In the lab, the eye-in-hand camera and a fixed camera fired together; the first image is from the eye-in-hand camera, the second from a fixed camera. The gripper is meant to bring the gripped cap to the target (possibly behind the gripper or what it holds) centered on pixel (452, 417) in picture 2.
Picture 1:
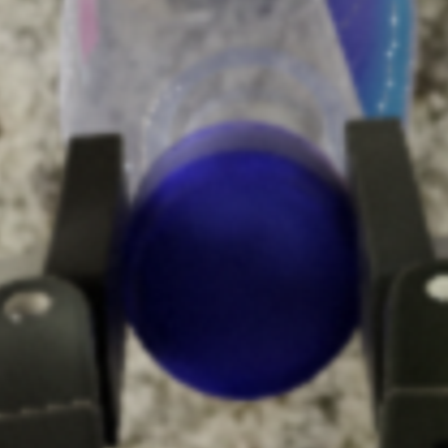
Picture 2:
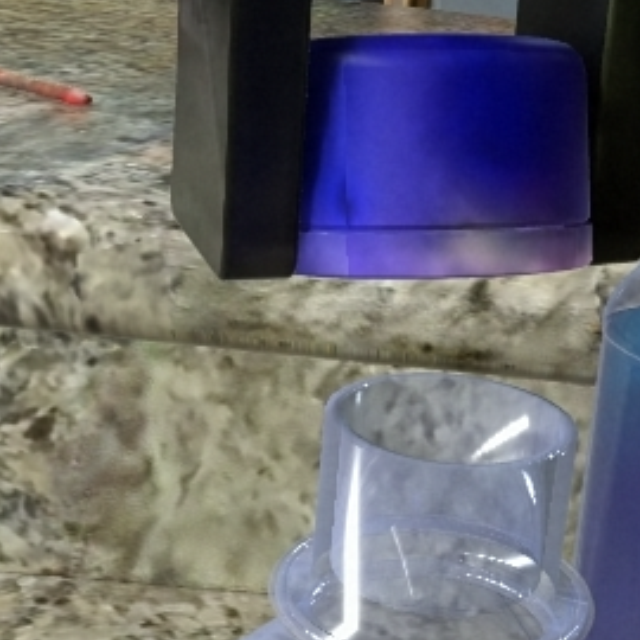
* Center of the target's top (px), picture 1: [256, 201]
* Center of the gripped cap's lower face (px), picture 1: [243, 235]
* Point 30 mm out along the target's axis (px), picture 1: [270, 311]
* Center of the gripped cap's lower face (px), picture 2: [433, 266]
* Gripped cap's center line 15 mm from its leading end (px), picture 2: [429, 110]
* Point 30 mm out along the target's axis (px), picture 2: [483, 121]
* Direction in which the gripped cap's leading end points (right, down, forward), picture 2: [0.01, 0.99, 0.10]
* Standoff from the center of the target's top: 15.1 mm
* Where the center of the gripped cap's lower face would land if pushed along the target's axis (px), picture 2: [419, 409]
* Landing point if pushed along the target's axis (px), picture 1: [238, 185]
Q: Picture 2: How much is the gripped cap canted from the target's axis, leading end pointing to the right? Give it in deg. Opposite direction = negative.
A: 7
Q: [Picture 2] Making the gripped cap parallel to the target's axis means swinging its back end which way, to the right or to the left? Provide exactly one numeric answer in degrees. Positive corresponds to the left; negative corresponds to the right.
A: -7
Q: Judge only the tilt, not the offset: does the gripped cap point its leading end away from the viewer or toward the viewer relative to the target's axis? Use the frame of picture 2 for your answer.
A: Toward
